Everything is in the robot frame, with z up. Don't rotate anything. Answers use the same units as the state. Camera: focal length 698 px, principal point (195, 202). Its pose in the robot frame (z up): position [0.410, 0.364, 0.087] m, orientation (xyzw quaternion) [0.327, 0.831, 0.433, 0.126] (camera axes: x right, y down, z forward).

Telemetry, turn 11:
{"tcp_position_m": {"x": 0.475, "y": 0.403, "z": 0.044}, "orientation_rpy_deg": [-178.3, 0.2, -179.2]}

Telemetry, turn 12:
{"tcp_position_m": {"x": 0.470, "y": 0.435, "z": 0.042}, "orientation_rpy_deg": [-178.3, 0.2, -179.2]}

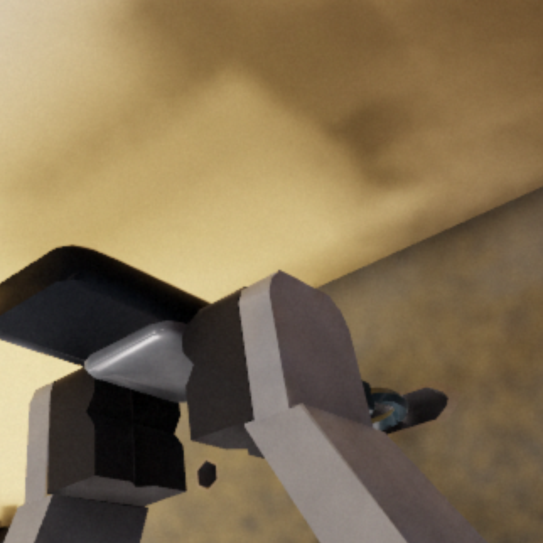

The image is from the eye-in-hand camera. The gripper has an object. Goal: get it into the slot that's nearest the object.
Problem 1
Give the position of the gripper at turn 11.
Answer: {"x": 0.475, "y": 0.403, "z": 0.044}
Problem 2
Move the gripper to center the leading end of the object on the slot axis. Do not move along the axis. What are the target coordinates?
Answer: {"x": 0.470, "y": 0.435, "z": 0.037}
